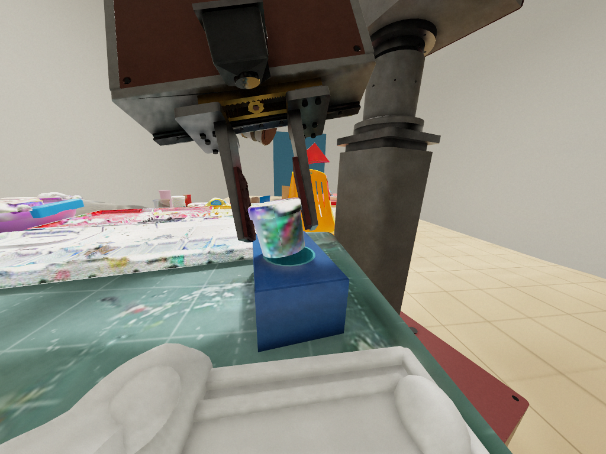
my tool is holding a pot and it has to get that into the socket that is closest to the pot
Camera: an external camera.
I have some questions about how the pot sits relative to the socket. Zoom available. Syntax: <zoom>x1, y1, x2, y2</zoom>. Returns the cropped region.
<zoom>240, 180, 340, 280</zoom>
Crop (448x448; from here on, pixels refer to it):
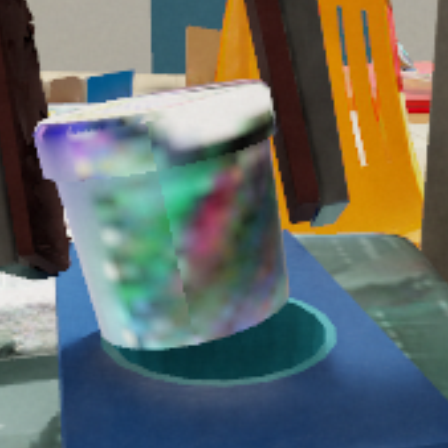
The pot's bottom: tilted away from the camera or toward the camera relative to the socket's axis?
Toward
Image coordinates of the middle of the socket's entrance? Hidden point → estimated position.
x=219, y=330
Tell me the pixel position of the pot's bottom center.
x=196, y=308
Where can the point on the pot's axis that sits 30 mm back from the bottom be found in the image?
x=153, y=108
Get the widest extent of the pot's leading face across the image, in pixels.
194 px
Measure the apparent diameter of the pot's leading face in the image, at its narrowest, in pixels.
63 px
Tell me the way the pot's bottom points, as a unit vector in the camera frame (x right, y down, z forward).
[0.17, 0.96, 0.24]
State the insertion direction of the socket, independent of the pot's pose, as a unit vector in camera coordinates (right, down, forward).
[-0.02, 0.96, 0.28]
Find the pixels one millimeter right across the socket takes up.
6.7
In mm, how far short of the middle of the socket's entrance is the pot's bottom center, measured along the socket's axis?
3.8 mm
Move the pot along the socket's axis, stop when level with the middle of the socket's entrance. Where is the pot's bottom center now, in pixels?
x=196, y=331
